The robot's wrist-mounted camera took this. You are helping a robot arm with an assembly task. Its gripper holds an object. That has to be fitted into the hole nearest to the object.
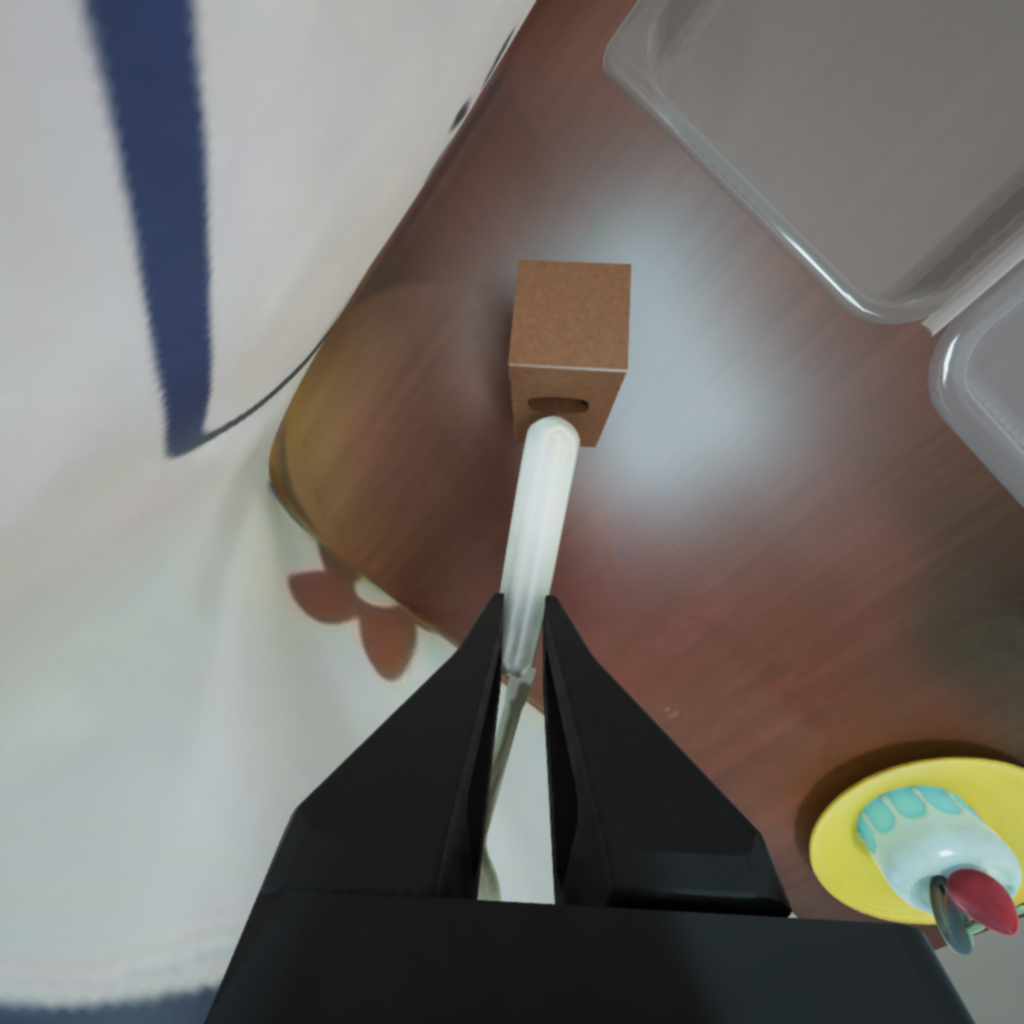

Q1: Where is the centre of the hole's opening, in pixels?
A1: x=558, y=405
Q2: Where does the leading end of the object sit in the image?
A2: x=557, y=418
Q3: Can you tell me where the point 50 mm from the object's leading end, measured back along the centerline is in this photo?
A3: x=527, y=569
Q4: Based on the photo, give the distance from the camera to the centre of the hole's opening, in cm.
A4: 14.5 cm
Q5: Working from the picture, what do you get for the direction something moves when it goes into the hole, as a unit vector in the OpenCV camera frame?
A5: [0.09, -0.97, 0.21]
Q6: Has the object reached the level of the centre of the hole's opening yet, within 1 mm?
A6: no
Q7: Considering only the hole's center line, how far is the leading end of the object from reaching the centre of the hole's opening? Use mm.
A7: 6 mm
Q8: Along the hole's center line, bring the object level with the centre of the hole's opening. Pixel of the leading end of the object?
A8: x=558, y=401
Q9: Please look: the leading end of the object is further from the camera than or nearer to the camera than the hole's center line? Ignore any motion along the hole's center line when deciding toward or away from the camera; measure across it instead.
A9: nearer
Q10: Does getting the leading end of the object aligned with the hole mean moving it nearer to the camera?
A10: no
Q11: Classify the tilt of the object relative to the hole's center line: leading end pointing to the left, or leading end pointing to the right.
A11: right
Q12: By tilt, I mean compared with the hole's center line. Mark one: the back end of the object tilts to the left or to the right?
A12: left
